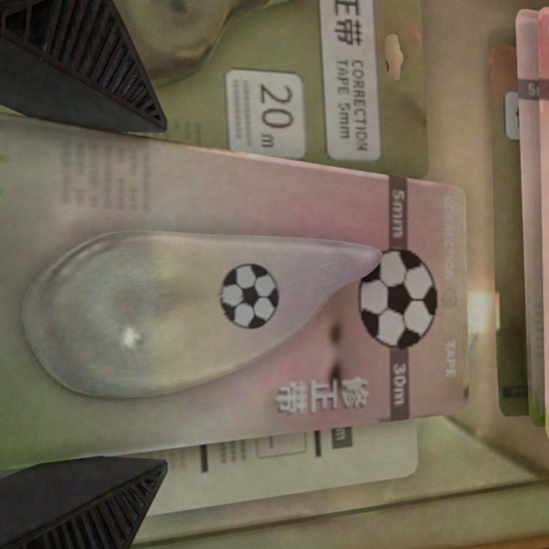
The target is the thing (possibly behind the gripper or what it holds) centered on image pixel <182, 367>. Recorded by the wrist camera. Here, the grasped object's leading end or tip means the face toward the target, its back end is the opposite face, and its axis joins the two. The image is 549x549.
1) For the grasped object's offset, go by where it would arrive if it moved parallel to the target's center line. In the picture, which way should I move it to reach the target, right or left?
left

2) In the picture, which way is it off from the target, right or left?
right

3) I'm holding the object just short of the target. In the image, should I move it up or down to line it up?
down

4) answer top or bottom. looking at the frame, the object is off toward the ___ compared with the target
top

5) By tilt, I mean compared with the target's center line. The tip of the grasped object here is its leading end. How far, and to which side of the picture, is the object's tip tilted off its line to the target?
19° to the left
